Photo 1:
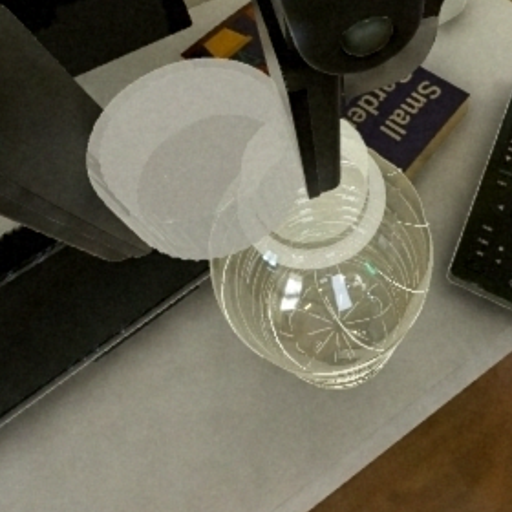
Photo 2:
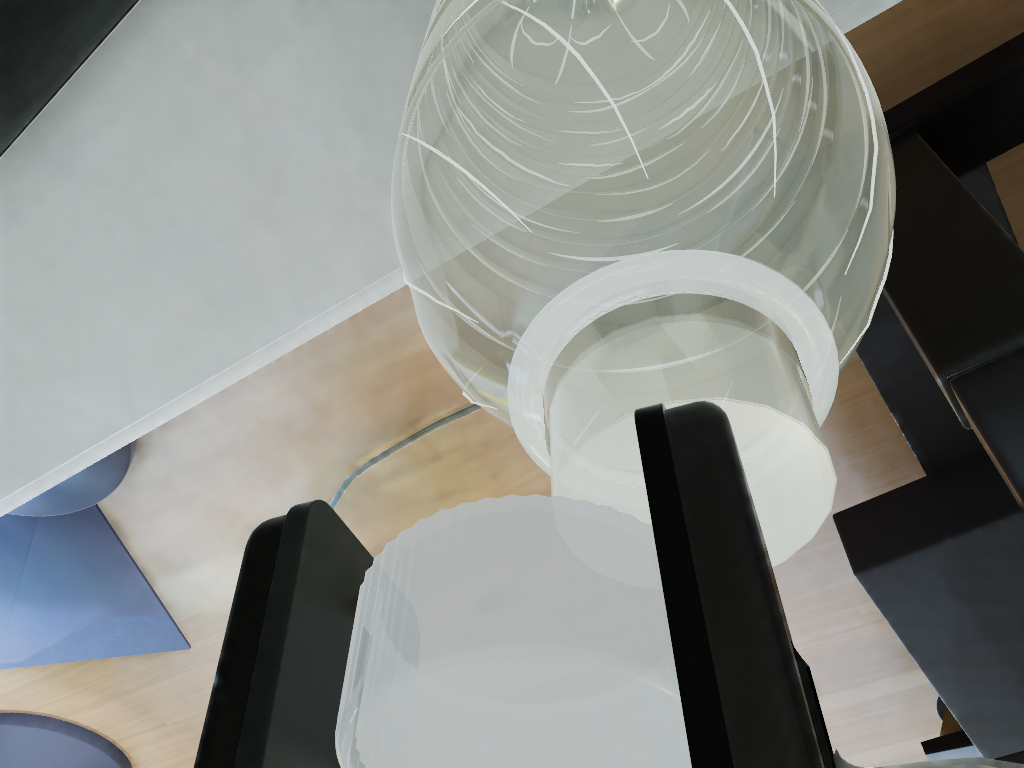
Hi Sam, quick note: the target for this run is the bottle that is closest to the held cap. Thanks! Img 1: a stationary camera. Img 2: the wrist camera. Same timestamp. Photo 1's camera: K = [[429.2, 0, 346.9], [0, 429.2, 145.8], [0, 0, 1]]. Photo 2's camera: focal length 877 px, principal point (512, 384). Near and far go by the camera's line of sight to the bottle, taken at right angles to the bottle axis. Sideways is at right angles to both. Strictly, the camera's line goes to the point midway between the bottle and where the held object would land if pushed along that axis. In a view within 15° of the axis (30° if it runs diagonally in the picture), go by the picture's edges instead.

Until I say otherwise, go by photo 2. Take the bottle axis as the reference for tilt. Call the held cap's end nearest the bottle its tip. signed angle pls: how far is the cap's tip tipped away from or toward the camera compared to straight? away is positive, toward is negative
+2°

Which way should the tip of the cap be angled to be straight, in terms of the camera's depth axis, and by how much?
Toward the camera, 2°

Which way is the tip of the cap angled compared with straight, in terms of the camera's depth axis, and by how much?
Away from the camera, 2°

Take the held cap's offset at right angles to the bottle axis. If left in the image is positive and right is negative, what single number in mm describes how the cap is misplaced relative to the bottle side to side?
+14.4 mm

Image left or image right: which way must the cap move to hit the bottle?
Image right

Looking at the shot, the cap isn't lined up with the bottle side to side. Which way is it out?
Left

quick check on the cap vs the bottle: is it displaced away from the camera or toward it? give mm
away from the camera, 4.7 mm

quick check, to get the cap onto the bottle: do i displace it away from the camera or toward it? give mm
toward the camera, 4.7 mm
